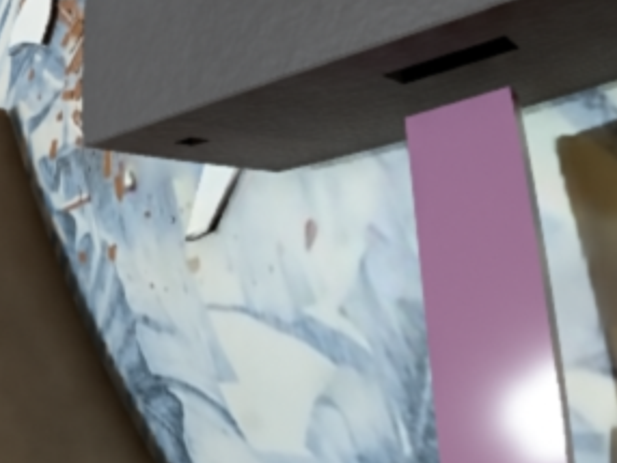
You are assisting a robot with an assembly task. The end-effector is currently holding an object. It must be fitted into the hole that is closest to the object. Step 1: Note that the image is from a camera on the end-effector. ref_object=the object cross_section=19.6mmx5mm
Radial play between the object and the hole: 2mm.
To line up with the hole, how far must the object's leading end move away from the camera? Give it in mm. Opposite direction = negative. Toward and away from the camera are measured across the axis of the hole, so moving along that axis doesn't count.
0.5
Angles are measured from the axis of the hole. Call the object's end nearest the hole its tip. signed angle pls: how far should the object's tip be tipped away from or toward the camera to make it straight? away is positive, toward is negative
-10°
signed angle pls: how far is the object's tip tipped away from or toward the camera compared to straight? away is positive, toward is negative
+10°
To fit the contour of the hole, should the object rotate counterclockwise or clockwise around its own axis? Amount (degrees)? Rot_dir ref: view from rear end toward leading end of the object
0 degrees
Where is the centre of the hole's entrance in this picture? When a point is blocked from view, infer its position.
(450, 61)
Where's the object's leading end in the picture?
(461, 107)
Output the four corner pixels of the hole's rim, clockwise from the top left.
(381, 75), (505, 35), (519, 48), (403, 84)
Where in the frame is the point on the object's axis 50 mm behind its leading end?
(500, 403)
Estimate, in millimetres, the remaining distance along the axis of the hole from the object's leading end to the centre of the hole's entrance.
8.7 mm
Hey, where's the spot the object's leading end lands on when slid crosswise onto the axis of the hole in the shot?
(460, 108)
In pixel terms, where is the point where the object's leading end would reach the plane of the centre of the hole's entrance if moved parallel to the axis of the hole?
(451, 60)
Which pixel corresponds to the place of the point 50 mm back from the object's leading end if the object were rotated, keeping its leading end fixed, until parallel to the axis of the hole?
(515, 391)
